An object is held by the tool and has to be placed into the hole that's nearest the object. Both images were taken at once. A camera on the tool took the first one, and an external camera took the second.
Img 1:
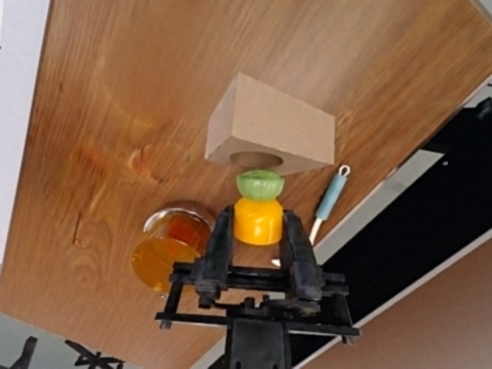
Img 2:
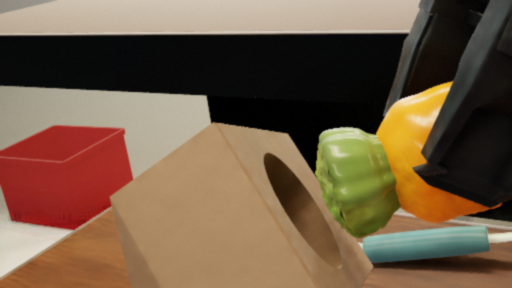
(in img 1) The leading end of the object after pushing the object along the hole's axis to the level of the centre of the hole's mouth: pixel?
(262, 161)
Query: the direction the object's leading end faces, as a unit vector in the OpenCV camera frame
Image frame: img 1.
[0.07, -0.98, -0.20]
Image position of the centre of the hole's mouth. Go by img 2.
(303, 209)
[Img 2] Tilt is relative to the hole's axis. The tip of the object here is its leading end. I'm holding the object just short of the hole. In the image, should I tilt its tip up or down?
Down
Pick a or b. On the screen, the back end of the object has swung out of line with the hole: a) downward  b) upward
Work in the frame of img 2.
a
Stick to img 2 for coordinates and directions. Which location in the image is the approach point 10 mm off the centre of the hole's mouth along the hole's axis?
(333, 190)
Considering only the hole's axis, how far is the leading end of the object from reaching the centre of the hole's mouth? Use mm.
6.2 mm
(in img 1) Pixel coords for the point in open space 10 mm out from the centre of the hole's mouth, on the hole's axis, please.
(254, 174)
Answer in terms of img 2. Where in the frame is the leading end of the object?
(319, 189)
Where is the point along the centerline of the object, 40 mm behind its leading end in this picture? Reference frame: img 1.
(257, 223)
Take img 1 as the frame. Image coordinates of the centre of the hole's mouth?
(255, 160)
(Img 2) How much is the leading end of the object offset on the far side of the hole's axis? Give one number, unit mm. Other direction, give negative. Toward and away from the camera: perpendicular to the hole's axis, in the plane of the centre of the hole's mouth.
+4.1
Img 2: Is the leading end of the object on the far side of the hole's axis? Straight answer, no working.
Yes
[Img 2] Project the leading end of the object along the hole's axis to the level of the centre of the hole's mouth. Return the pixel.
(302, 200)
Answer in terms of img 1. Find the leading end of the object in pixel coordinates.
(261, 169)
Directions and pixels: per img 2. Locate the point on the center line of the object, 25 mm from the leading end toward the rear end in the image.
(405, 165)
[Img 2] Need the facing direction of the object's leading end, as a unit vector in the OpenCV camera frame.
[-0.96, 0.27, 0.11]
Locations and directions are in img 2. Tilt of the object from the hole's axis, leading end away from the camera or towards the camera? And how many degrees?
Towards, 9°
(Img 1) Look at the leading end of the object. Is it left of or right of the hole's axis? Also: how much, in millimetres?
Right, 4.7 mm
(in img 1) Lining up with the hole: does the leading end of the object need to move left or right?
Left
